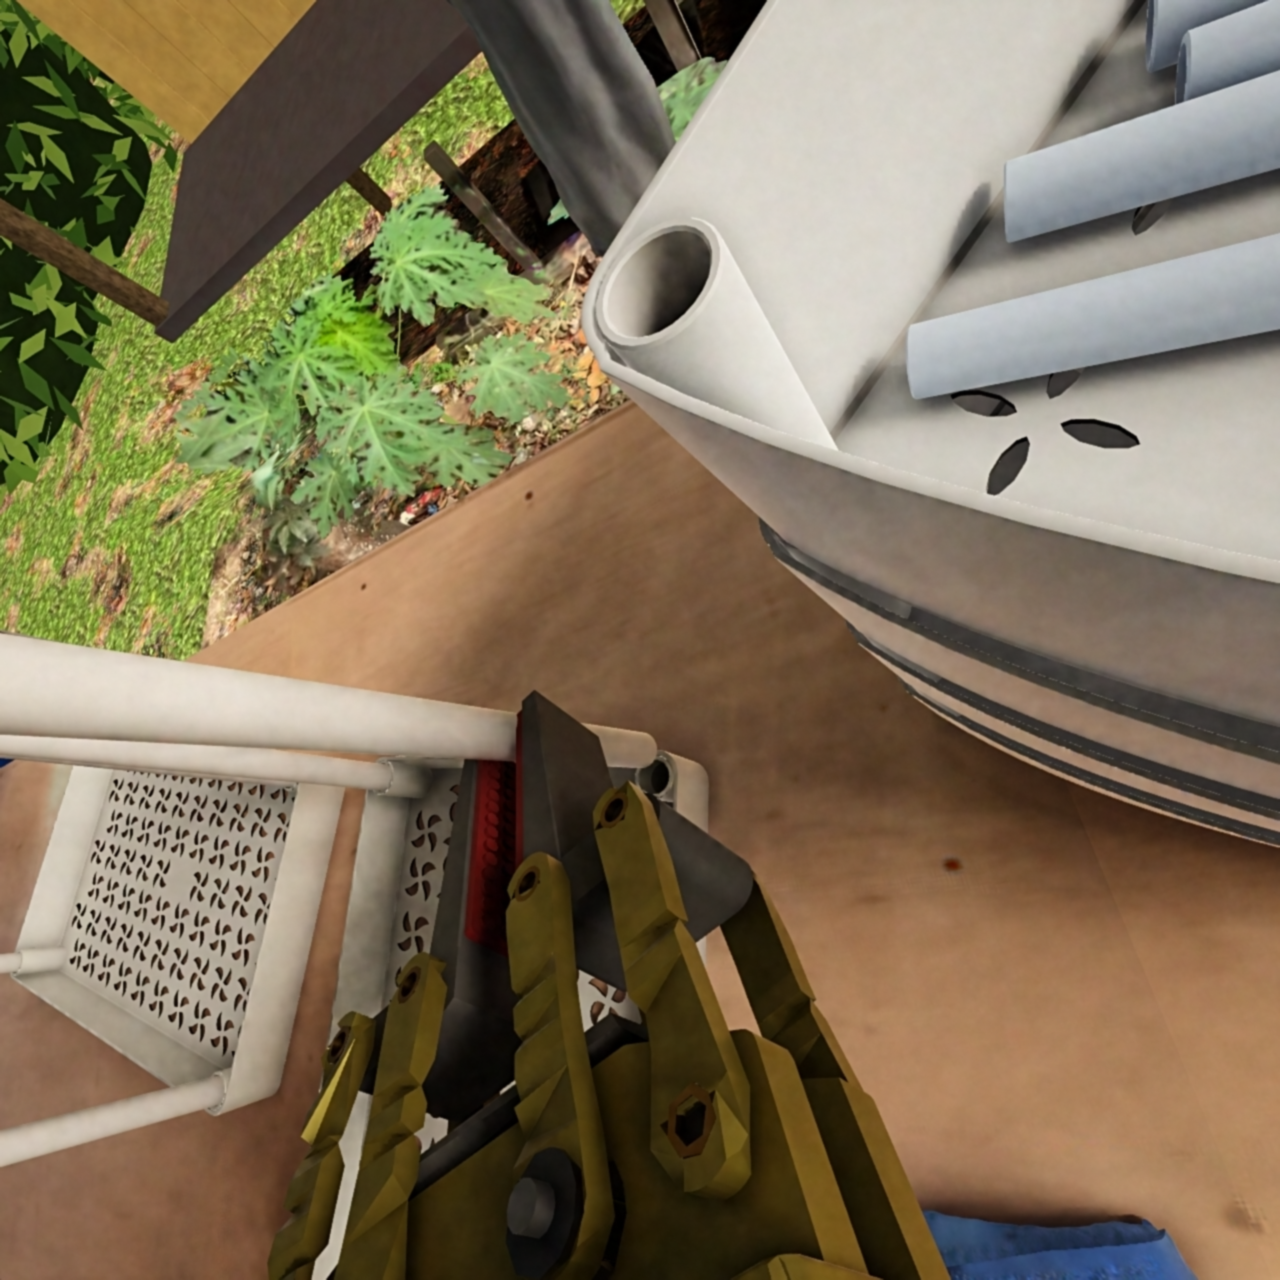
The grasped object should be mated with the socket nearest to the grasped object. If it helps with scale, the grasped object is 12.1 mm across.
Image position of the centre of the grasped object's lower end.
(641, 750)

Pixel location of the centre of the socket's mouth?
(653, 776)

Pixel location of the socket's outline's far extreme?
(639, 773)

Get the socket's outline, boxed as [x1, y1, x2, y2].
[639, 759, 668, 794]

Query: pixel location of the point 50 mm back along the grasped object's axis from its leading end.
(561, 741)

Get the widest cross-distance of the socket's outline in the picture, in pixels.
35 px

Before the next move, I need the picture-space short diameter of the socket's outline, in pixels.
29 px

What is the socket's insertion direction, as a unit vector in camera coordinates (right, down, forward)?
[0.51, 0.26, 0.82]

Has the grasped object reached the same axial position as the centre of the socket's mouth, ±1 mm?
no

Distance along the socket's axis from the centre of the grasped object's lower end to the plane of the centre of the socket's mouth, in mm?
13.8 mm

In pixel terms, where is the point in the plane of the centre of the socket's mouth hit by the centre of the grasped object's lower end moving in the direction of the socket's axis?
(661, 754)

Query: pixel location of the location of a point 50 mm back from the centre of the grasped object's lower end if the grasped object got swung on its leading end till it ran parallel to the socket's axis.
(552, 728)

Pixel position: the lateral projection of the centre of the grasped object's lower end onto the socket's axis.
(633, 772)

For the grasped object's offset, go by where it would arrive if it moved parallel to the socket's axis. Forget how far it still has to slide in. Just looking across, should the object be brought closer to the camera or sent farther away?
farther away

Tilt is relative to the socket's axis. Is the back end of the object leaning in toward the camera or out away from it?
toward

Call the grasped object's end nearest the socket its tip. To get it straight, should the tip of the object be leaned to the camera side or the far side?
Lean it 5° to the camera side.

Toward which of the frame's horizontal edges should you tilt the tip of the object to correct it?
Toward the bottom edge

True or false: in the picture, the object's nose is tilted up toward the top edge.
True
